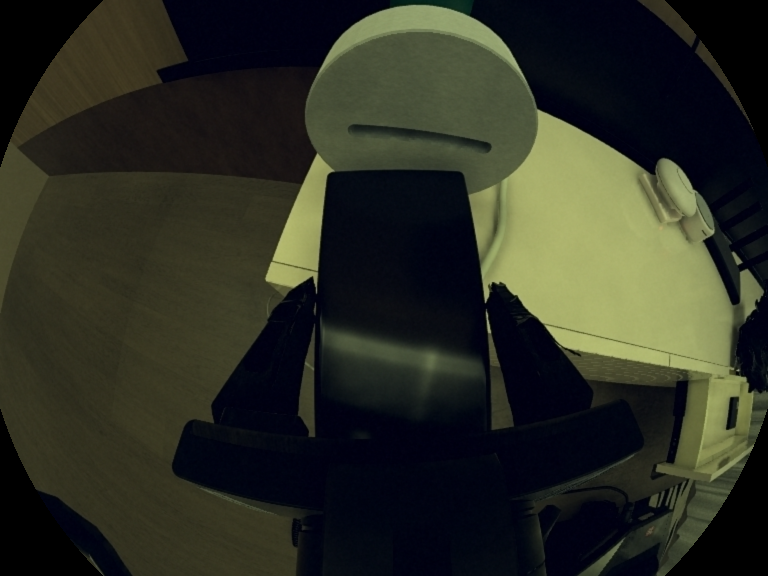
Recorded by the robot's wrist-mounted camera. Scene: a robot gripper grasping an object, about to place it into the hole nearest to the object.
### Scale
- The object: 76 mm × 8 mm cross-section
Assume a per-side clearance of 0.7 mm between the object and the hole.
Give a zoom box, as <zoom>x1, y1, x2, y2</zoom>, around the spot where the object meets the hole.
<zoom>220, 50, 630, 460</zoom>
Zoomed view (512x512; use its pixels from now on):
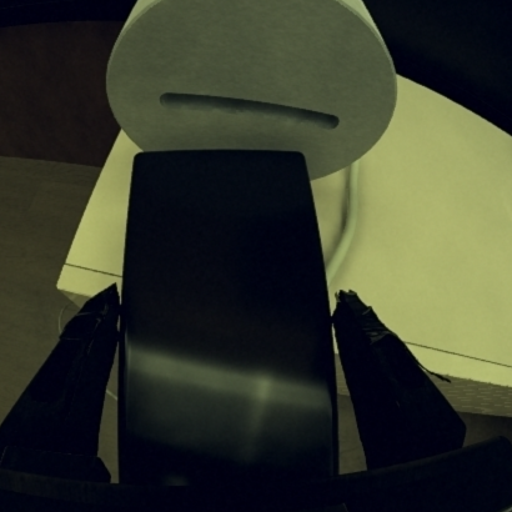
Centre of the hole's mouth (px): x=251, y=108
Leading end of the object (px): x=219, y=151
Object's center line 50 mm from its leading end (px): x=224, y=253
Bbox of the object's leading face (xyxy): [135, 149, 302, 158]
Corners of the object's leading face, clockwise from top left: x=135, y=149, x=302, y=149, x=299, y=158, x=137, y=158
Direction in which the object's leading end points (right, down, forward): [-0.02, -0.96, 0.29]
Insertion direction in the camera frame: [0.08, -0.96, 0.27]
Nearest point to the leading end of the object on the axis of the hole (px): x=251, y=127
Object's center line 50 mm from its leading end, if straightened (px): x=211, y=254
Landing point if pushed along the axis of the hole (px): x=221, y=132
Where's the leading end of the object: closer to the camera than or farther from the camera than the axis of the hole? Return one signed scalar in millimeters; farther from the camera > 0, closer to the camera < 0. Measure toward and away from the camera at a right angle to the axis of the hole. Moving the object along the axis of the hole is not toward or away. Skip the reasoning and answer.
16.8
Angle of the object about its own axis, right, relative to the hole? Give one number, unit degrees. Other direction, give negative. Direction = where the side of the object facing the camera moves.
-3
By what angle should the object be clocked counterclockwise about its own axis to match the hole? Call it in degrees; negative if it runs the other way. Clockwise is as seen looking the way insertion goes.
-3
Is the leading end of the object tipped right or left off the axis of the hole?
Left
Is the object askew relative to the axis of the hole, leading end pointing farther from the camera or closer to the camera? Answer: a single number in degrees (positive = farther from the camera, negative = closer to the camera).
1
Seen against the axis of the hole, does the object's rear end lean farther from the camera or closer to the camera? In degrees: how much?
Closer, 1°
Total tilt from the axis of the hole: 6°
